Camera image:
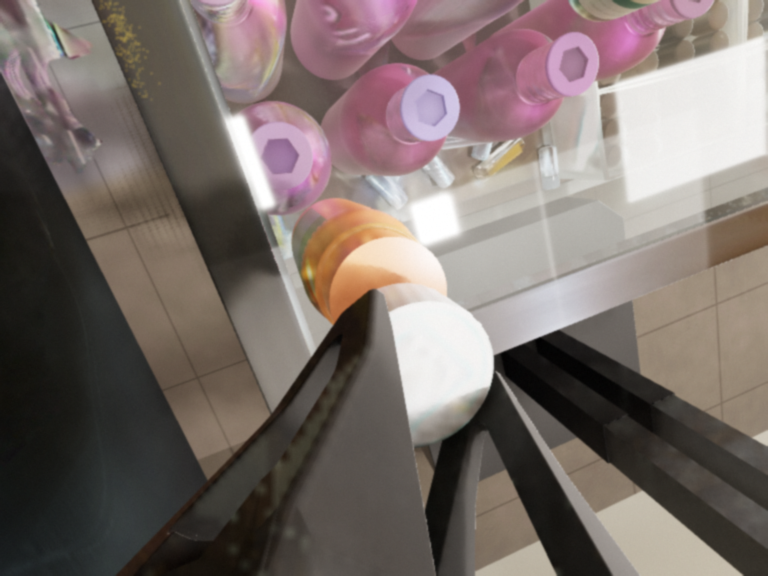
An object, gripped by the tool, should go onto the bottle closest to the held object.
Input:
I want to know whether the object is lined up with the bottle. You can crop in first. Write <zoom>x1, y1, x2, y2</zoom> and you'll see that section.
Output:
<zoom>230, 190, 520, 480</zoom>
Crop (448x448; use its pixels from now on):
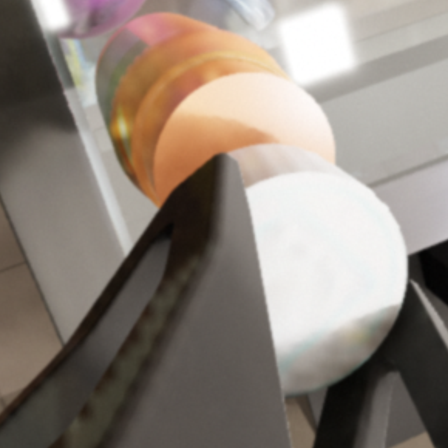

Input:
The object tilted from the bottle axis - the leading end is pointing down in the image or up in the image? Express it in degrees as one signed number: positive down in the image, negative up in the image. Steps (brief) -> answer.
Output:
Leading end at [262, 247]
10 mm back along its center line: [278, 268]
If it were straight, that would be at [278, 267]
The difference has a component of 0.1 px down in the image
At about 5.17 px/mm, that's 0.1 / 5.17 = 0.0 mm
Its back end leans asin(0.0 / 10) = 0° that way
Answer: 0

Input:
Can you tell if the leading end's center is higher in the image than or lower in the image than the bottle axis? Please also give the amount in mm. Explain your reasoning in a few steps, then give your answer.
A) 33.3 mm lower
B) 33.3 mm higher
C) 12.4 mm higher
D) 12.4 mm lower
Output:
Leading end at [262, 247], bottle at [247, 166]
Gap along the axis ≈ 13.4 mm
Pushed straight on, it lands at [244, 223]
Its miss has a component of 57.0 px down in the image
Scale that way ≈ 4.58 px/mm
Offset = 57.0 / 4.58 = 12.4 mm
Answer: D

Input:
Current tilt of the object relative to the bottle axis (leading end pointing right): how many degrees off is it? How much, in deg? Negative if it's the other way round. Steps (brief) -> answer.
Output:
Leading end at [262, 247]
10 mm back along its center line: [278, 268]
If it were straight, that would be at [278, 267]
The difference has a component of 0.8 px right
At about 5.36 px/mm, that's 0.8 / 5.36 = 0.1 mm
Its back end leans asin(0.1 / 10) = 1° that way, so its leading end points left
Answer: -1
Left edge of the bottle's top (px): [152, 172]
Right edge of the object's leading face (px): [361, 236]
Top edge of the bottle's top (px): [247, 71]
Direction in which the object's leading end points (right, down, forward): [-0.26, -0.25, 0.93]
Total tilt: 1°
